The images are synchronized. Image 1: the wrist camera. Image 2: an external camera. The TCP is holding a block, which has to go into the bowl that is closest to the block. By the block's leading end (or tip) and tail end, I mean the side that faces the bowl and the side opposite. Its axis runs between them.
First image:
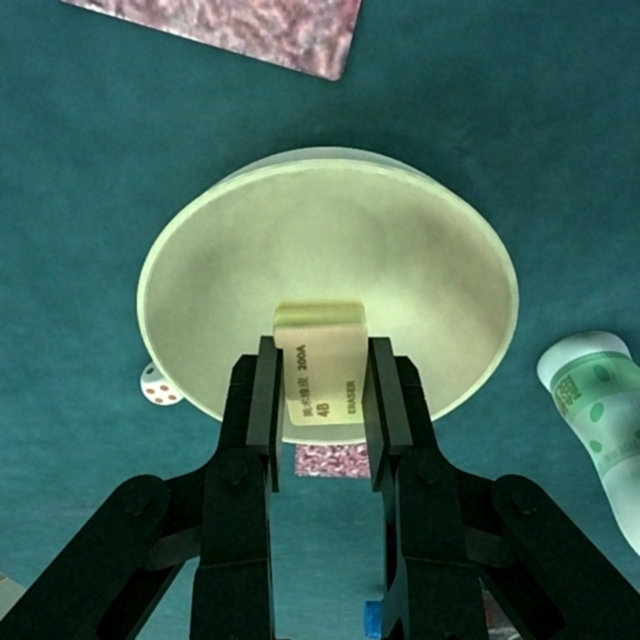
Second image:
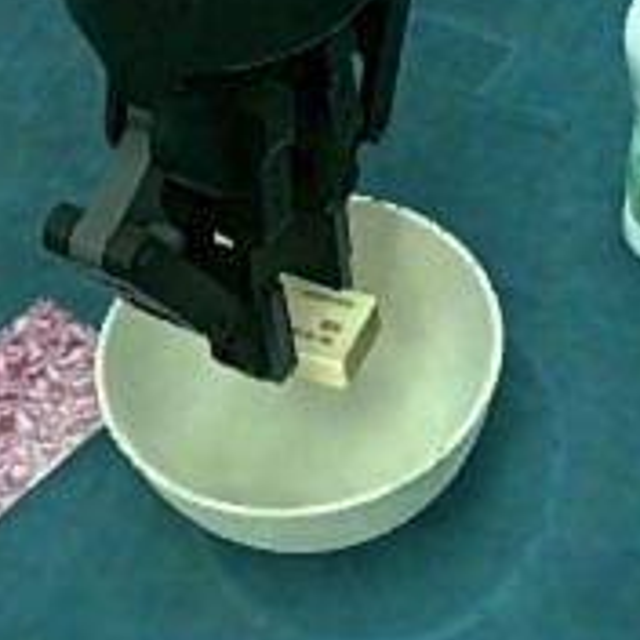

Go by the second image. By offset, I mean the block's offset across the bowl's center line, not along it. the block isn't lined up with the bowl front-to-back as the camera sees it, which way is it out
forward, toward the camera
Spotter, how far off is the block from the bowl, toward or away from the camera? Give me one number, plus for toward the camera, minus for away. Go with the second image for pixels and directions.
+1.5 mm
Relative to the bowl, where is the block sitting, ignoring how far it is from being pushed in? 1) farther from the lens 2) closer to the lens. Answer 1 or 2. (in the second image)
2
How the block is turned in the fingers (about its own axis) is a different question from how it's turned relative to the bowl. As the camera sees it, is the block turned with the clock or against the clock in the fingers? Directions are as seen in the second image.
against
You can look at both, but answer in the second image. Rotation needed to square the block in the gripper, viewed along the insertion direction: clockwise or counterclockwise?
Clockwise
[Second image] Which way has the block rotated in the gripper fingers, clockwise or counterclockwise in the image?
Counterclockwise
